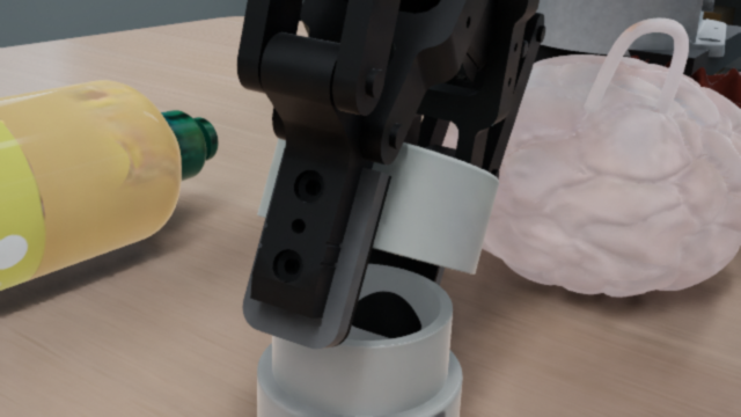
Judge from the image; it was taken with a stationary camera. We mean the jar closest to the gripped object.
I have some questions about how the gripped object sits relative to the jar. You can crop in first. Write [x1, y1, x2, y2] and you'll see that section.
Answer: [240, 37, 620, 417]
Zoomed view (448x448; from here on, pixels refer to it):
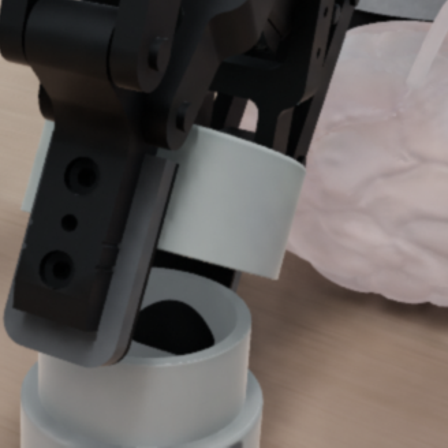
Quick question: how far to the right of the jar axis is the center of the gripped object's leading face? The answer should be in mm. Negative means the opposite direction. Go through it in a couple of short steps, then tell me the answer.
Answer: Lower end at [148, 245], jar at [145, 310]
Gap along the axis ≈ 14.7 mm
Pushed straight on, it lands at [146, 310]
Its miss has a component of 1.3 px to the right
Scale that way ≈ 4.83 px/mm
Offset = 1.3 / 4.83 = 0.3 mm
Answer: +0.3
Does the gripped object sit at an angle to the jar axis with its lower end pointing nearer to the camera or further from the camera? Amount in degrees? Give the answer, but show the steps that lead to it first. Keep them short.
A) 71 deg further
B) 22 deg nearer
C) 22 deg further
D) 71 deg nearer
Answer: If it were straight, the gripped object would be seen about 67° from end-on
It's seen about 89° from end-on
Its rear end leans 89 - 67 = 22° further from the camera, so its lower end points nearer to the camera
Answer: B
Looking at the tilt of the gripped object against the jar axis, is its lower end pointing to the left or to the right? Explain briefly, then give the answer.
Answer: Lower end at [148, 245]
10 mm back along its center line: [161, 197]
If it were straight, that would be at [150, 198]
The difference has a component of 11.3 px to the right
At about 4.99 px/mm, that's 11.3 / 4.99 = 2.3 mm
Its rear end leans asin(2.3 / 10) = 13° that way, so its lower end points to the left
Answer: Left
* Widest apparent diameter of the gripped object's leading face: 266 px
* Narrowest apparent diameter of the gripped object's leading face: 2 px
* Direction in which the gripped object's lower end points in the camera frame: [-0.26, 0.96, -0.03]
